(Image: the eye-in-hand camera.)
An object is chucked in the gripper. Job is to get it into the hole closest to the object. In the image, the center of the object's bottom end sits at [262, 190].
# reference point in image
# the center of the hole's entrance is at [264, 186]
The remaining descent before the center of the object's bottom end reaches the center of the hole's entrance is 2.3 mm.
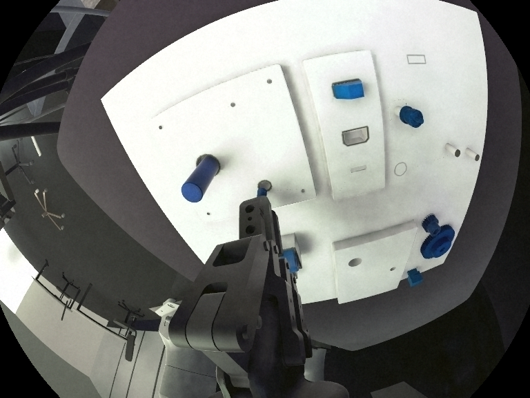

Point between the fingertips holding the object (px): [259, 216]
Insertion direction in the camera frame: [0.05, -0.58, 0.82]
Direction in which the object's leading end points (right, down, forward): [0.06, -0.77, 0.64]
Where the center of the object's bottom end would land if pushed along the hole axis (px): [262, 189]
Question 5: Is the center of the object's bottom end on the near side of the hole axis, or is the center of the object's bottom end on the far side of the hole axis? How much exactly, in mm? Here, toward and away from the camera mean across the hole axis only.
Far side, 3.2 mm
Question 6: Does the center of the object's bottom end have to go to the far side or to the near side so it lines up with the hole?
Near side
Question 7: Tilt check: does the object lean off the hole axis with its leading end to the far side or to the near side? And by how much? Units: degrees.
Hard to tell from this view: probably between 22 degrees to the near side and 23 degrees to the far side. I'd look again from closer, or from another side.
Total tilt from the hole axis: 15 degrees
